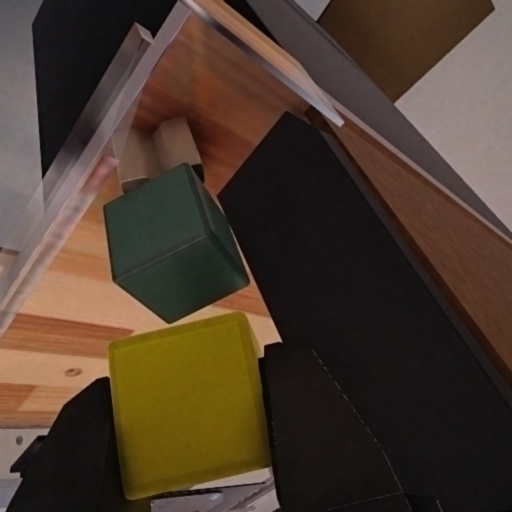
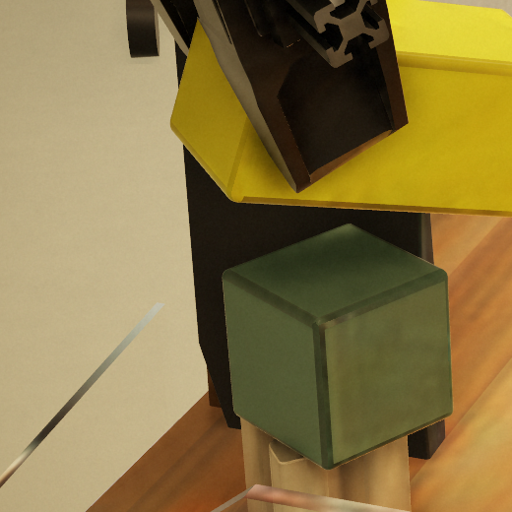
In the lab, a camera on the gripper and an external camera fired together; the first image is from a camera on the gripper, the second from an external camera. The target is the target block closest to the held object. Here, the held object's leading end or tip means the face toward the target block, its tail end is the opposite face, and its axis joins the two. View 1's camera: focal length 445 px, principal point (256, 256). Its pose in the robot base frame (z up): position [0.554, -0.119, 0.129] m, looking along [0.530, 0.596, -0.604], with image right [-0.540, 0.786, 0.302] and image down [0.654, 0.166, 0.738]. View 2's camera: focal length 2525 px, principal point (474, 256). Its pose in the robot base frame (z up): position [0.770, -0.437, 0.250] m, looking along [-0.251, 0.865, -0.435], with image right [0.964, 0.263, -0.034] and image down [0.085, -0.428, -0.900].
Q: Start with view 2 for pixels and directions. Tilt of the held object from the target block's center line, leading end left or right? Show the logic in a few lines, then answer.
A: Leading end at (351, 176)
20 mm back along its center line: (382, 72)
If it were straight, that would be at (344, 69)
The difference has a component of 37.7 px right
At about 5.87 px/mm, that's 37.7 / 5.87 = 6.4 mm
Its tail end leans asin(6.4 / 20) = 19° that way, so its leading end points left
Answer: left
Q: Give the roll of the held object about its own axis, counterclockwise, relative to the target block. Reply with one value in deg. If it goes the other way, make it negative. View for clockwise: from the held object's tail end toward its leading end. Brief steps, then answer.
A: Across its leading end, its midline runs from (195, 166) to (495, 185)
Matched to the target block, that would run from (213, 183) to (477, 170)
So it's rolled about 12° clockwise
Answer: -12
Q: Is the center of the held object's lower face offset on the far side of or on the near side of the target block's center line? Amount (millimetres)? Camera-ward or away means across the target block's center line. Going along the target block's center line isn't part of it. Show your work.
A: View 2: leading end at (351, 176), target block at (334, 269)
View 1: leading end at (202, 345), target block at (187, 284)
Let g be the gap along the axis, d the offset away from view 2's camera, and s the offset to the right in view 2
s ≈ 4.0 mm
In view 2 it looks 15.9 mm out along the axis: 0.9 g + 0.44 d = 15.9
In view 1 it looks -0.4 mm across the axis (right is positive): 0.96 d - 0.29 s = -0.4
Solving: g = 17.3 mm, d = 0.8 mm
Answer: 0.8 mm to the far side
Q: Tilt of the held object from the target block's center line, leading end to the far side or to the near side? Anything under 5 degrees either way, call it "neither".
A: neither
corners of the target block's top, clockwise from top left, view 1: (109, 283), (211, 231), (253, 285), (168, 327)
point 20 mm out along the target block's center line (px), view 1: (204, 347)
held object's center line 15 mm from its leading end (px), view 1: (212, 405)
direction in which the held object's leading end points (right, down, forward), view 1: [-0.22, -0.91, 0.34]
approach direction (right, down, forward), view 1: [-0.30, -0.74, 0.60]
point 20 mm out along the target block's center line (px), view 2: (327, 165)
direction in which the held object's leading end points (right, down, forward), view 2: [-0.29, 0.88, 0.38]
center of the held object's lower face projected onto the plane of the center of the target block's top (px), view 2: (356, 265)
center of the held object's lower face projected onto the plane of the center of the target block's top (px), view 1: (188, 293)
